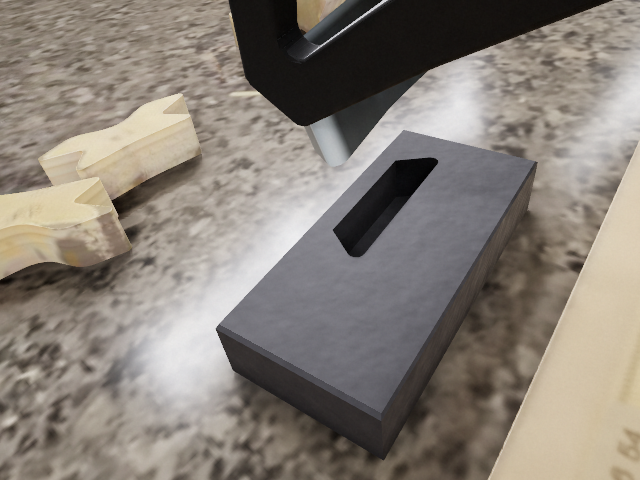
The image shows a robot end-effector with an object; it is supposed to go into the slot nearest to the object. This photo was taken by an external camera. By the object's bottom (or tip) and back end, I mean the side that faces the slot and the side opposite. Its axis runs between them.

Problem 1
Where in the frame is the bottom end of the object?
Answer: [376, 106]

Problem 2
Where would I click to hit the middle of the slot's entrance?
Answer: [384, 198]

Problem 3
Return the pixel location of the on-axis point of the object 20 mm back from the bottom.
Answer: [345, 17]

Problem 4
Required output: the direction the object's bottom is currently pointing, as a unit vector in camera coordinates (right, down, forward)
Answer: [0.38, 0.75, 0.53]

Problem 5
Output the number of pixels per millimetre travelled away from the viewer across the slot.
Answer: 2.3

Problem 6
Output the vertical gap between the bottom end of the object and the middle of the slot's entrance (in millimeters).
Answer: 33.5 mm

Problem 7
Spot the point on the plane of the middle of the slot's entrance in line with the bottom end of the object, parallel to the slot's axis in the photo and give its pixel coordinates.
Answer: [381, 219]

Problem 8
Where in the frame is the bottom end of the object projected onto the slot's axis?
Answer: [381, 87]

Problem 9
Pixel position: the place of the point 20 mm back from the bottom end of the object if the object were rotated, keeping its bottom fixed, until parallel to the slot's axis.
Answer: [373, 14]

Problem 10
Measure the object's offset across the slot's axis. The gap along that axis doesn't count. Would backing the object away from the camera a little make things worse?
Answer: No

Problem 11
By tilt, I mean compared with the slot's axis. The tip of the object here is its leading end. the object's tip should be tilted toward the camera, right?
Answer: no

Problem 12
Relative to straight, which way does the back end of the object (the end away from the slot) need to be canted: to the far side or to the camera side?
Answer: Camera side

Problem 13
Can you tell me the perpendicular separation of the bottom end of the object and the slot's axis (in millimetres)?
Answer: 8.8 mm
